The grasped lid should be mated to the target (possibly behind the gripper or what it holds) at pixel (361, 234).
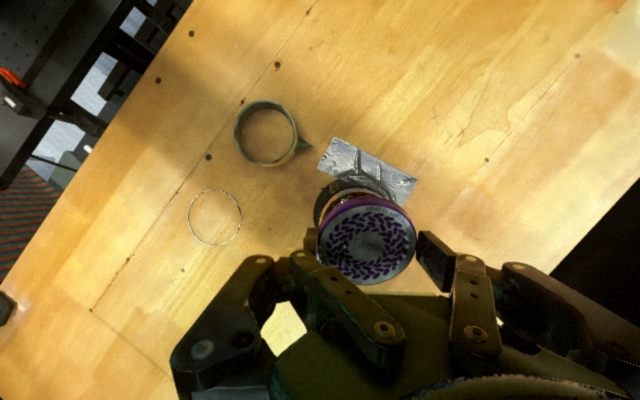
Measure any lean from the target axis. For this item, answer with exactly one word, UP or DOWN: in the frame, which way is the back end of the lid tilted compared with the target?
DOWN
